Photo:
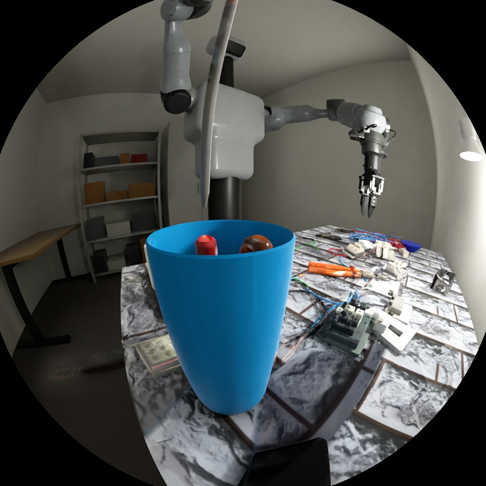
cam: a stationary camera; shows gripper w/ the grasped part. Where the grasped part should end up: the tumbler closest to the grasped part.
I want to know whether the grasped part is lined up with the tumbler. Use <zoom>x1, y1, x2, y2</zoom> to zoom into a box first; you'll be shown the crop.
<zoom>90, 60, 360, 330</zoom>
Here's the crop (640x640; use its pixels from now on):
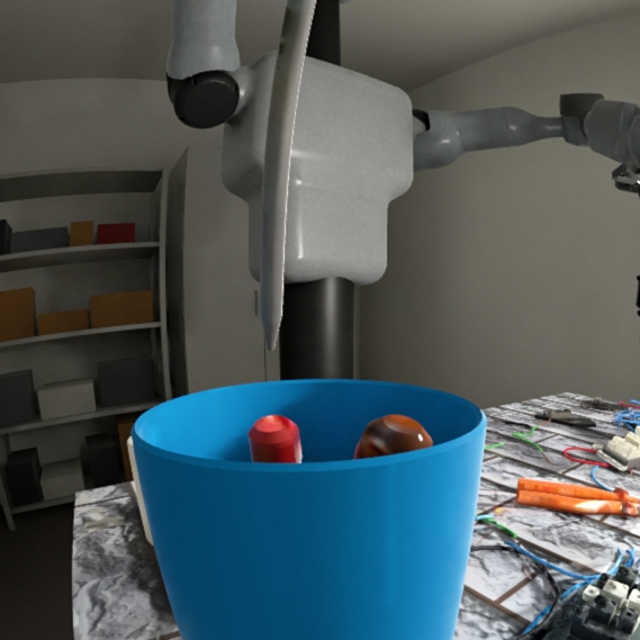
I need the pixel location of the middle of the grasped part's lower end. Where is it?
(269, 349)
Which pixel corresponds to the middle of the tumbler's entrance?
(307, 406)
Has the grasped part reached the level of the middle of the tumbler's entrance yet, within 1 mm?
no
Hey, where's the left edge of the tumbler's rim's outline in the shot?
(147, 414)
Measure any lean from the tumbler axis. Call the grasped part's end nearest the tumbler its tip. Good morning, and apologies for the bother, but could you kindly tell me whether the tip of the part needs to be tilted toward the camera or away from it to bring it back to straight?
Toward
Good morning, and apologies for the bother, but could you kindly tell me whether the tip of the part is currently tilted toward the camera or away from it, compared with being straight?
Away
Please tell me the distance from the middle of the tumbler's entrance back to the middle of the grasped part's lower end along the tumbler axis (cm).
1.4
